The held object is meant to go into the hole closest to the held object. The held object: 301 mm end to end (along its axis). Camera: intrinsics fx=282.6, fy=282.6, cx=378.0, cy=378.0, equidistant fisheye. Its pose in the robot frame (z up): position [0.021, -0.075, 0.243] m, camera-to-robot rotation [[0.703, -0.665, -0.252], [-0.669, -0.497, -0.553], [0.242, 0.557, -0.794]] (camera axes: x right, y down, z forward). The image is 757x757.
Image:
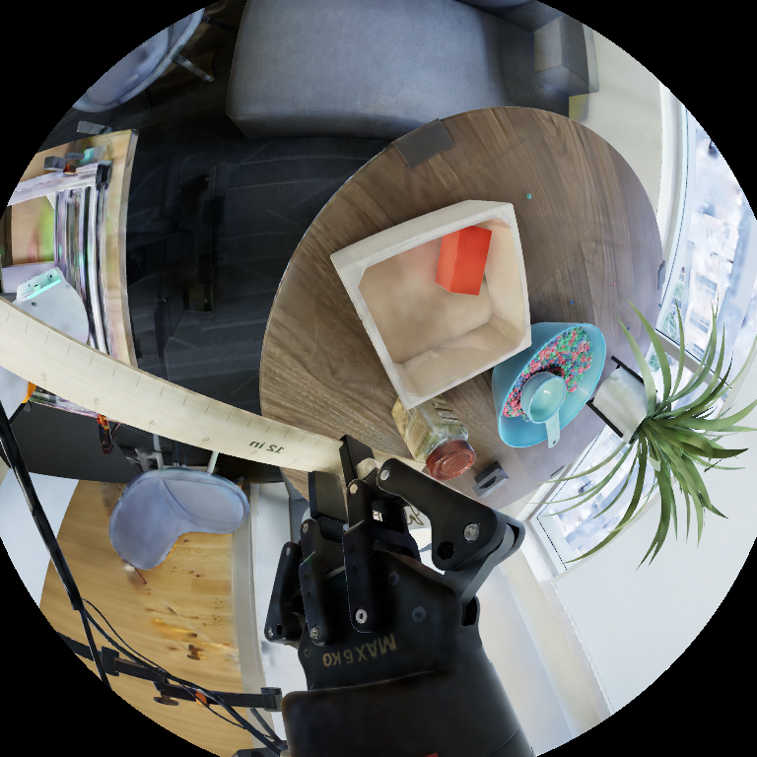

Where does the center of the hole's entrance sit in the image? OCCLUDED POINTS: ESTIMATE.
[488, 483]

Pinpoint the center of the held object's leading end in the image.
[413, 474]

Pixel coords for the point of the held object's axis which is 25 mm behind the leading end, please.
[397, 472]

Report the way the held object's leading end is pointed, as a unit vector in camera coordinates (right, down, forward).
[0.59, 0.35, 0.73]

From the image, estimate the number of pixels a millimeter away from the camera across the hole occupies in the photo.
0.6

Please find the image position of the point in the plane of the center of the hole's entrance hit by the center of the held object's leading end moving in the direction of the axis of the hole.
[487, 483]

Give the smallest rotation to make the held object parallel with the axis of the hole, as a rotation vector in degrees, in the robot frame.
[0, 0, 0]
